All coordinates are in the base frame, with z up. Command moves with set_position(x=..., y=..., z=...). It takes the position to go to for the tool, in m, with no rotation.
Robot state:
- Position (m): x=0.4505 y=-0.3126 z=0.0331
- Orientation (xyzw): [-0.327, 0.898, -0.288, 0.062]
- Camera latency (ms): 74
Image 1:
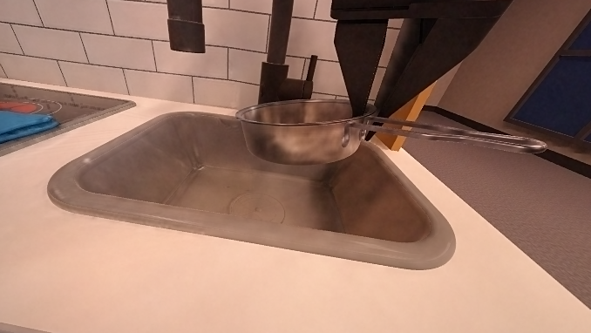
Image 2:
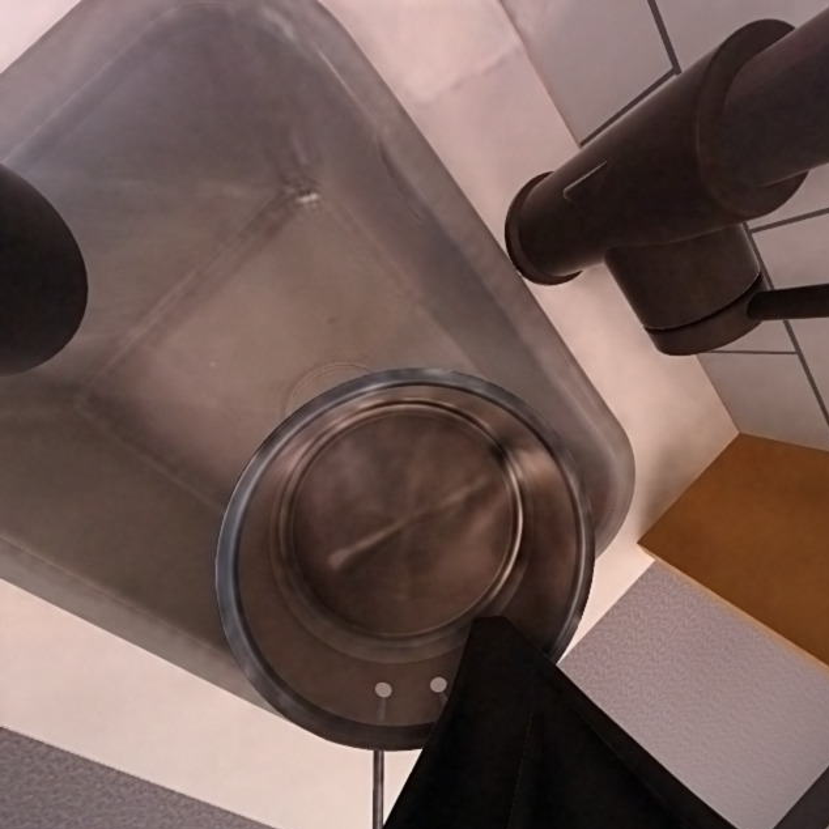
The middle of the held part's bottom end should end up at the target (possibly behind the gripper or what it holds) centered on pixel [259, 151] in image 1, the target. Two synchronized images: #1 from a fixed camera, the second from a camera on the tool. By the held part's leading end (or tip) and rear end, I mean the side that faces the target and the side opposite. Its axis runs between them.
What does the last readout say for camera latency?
74 ms
